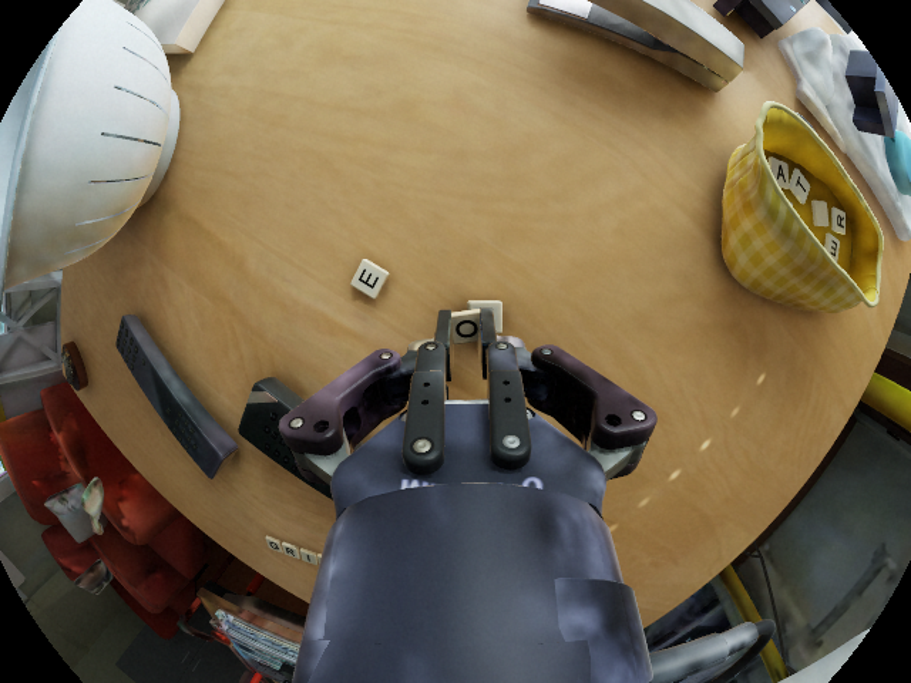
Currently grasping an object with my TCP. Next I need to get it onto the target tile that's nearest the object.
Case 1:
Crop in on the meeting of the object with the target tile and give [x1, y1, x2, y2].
[370, 250, 520, 400]
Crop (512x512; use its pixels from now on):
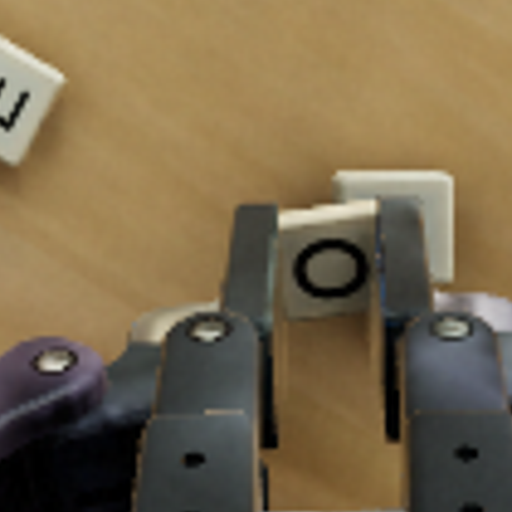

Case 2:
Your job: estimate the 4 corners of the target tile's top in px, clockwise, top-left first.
(338, 175), (453, 175), (453, 287), (340, 287)

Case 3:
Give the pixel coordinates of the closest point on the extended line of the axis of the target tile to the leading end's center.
(395, 241)

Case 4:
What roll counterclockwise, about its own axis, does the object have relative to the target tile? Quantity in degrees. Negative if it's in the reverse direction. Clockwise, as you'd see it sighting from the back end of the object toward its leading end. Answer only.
7

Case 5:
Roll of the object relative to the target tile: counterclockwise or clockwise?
counterclockwise

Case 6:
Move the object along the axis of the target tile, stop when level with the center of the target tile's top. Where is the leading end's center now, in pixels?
(334, 246)

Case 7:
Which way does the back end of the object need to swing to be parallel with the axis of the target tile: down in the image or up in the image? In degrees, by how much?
Can't tell exactly from this view: somewhere between 30 degrees up and 17 degrees down. I'd look again from closer, or from another side.

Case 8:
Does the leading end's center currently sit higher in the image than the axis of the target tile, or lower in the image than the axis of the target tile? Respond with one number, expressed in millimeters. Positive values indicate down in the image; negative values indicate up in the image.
3

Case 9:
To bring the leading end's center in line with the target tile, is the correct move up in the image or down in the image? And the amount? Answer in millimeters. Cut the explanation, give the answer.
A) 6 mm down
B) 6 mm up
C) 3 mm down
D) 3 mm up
D

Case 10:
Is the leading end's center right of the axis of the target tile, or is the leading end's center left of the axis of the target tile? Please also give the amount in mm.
left, 10 mm

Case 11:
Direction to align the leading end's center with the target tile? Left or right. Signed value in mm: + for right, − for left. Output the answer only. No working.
10

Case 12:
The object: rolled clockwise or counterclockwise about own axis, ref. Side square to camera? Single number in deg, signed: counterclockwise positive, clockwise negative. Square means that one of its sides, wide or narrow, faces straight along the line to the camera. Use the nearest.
8

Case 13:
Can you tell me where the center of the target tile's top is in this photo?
(396, 231)

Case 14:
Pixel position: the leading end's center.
(330, 256)

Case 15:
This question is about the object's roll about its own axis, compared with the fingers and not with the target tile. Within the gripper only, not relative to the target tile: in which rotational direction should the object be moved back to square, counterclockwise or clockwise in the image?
Clockwise

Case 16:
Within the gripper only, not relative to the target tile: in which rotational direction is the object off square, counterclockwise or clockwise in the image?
Counterclockwise

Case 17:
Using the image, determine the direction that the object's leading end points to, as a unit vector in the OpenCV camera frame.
[0.02, -0.53, 0.85]

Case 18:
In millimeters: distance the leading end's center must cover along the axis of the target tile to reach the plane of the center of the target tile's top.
Hard to tell when looking along the axis: roughly 0 to 11 mm. A side view would help.
